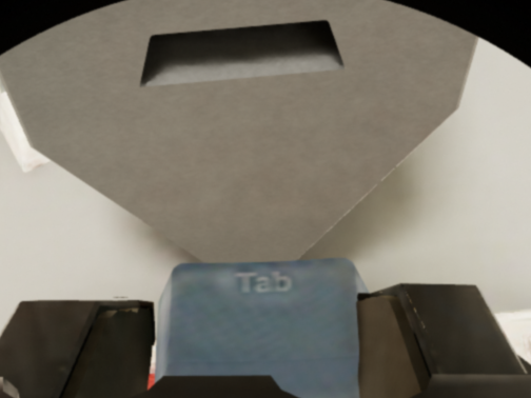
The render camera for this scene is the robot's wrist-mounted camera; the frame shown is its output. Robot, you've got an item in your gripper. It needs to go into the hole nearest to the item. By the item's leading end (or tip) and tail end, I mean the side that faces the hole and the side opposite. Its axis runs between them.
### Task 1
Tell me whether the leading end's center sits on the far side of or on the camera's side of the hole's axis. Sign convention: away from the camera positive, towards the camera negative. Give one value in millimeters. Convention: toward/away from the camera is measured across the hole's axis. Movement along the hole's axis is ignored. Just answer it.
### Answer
2.2
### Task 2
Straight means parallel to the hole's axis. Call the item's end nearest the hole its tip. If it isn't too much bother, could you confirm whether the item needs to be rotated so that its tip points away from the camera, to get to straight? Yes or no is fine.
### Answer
No
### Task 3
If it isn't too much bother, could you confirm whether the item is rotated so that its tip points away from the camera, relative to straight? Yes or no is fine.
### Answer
Yes
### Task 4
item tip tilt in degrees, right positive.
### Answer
3
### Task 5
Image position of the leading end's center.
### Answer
[263, 274]
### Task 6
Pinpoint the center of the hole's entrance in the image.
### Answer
[241, 53]
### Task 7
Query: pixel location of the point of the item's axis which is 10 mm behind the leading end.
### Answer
[265, 342]
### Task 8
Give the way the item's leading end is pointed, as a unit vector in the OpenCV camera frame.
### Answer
[-0.03, -0.82, 0.57]
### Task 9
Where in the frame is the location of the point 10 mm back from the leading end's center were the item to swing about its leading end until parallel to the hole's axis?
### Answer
[270, 347]
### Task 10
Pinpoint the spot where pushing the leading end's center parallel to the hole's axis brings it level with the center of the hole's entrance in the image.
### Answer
[241, 63]
